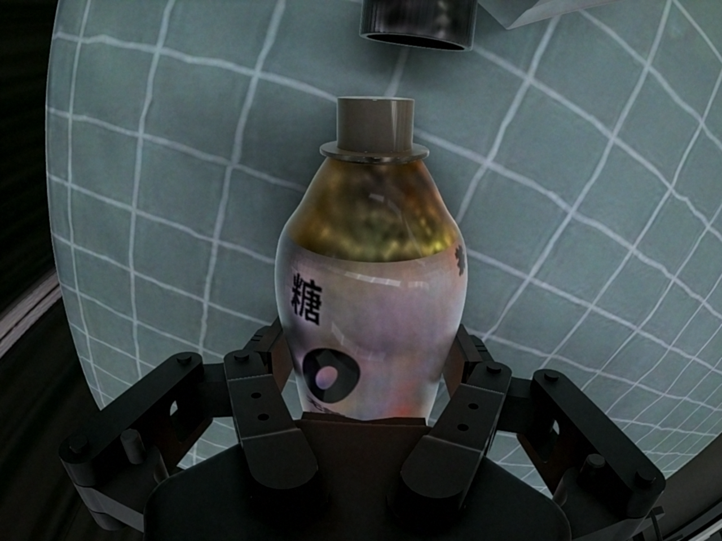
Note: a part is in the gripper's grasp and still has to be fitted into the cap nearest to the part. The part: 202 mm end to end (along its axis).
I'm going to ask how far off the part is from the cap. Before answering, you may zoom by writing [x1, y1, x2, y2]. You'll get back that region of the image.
[240, 0, 570, 330]
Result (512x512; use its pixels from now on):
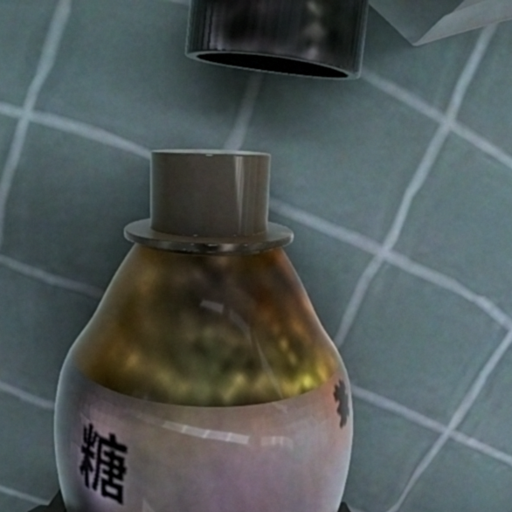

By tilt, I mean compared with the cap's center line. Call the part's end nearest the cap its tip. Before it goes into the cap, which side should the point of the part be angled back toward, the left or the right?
It should be angled back toward the right.

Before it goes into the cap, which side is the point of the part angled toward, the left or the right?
It's angled toward the left.

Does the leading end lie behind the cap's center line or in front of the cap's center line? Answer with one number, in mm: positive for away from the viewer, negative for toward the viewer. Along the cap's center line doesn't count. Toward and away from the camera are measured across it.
-1.4

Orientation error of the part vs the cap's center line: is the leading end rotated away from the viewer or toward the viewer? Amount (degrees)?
Away, 1°

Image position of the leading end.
[210, 151]

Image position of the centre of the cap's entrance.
[272, 64]

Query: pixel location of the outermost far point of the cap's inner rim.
[268, 70]

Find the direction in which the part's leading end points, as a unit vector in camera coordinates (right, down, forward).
[0.01, -0.87, -0.50]

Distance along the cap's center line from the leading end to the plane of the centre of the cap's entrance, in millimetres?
17.8 mm

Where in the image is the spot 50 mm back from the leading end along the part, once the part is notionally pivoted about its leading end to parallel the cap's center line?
[188, 388]

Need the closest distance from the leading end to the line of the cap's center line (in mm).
9.6 mm
